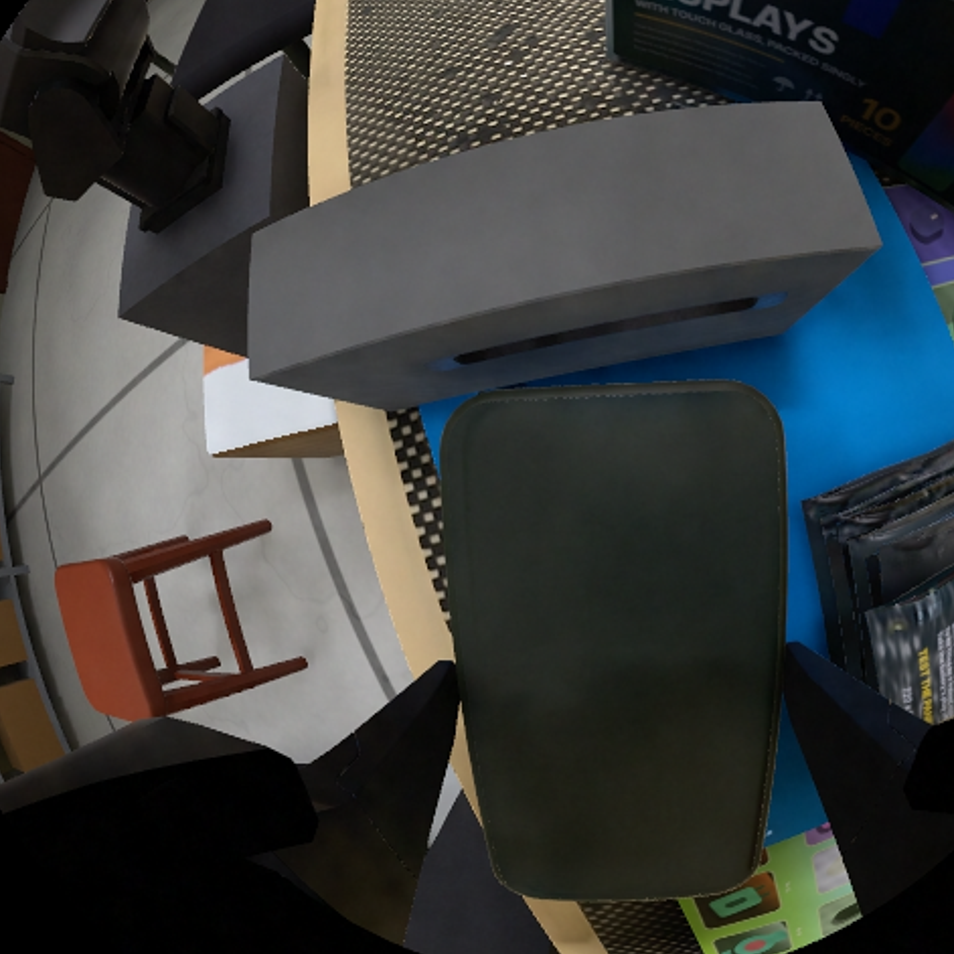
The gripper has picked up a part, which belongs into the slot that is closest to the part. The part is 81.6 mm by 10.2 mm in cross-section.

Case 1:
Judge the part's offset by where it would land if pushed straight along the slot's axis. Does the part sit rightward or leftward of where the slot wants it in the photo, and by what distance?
Leftward, 1.9 mm

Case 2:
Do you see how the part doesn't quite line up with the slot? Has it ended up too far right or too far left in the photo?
It's ended up too far left.

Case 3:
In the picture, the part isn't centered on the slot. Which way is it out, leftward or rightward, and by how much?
Leftward, 1.9 mm

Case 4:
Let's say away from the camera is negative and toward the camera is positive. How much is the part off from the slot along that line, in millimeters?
+10.6 mm

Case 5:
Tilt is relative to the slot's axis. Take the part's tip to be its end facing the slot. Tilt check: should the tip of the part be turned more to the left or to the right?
left

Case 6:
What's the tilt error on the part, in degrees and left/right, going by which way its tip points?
8.3° right
